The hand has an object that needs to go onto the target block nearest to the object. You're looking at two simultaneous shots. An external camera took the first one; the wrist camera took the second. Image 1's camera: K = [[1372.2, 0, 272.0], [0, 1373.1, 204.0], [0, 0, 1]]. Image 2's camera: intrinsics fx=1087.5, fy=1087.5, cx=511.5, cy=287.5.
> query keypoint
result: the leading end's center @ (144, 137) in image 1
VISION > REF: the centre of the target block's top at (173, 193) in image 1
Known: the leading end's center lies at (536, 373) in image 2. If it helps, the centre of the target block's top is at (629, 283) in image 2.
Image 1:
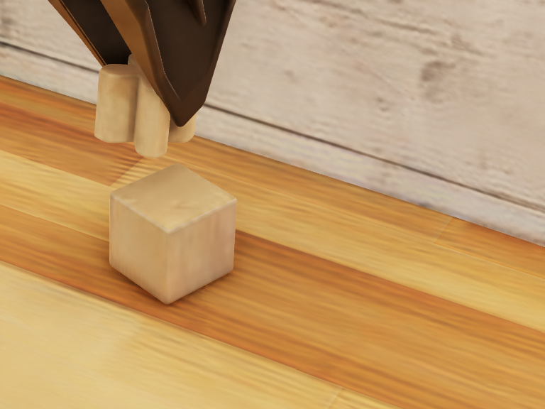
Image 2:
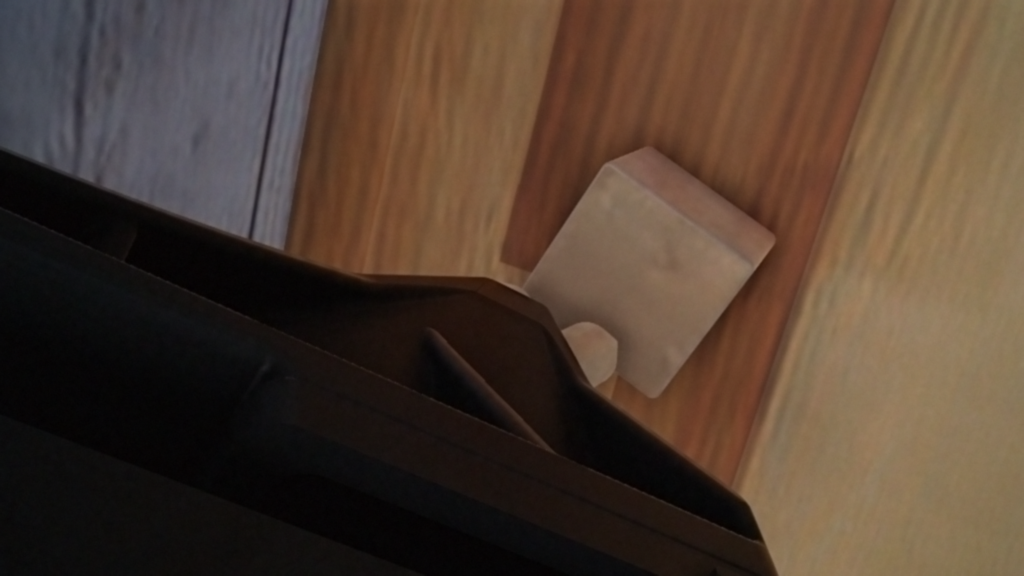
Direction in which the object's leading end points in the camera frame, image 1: [-0.13, 0.88, 0.46]
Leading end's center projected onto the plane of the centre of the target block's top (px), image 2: (558, 354)
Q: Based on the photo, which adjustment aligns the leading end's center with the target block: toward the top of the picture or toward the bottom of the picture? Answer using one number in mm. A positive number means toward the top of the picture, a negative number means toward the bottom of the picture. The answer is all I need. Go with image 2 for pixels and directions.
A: 13.8
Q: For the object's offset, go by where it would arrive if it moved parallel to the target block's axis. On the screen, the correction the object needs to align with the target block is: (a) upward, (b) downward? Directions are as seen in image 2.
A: (a) upward
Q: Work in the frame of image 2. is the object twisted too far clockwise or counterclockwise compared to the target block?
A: counterclockwise
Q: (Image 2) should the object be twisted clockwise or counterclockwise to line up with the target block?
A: clockwise
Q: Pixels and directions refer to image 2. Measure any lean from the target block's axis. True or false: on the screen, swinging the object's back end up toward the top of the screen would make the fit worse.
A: True
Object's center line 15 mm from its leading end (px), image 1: (148, 96)
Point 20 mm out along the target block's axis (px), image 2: (596, 311)
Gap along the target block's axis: 11.8 mm
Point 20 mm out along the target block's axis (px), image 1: (175, 141)
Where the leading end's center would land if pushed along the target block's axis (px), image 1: (143, 167)
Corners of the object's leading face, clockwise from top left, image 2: (493, 273), (629, 334), (579, 474), (451, 408)
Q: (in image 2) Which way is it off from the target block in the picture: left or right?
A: Left
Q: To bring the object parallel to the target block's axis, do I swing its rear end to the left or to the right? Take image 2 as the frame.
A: Right
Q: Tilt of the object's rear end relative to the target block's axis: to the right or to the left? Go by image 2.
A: Left
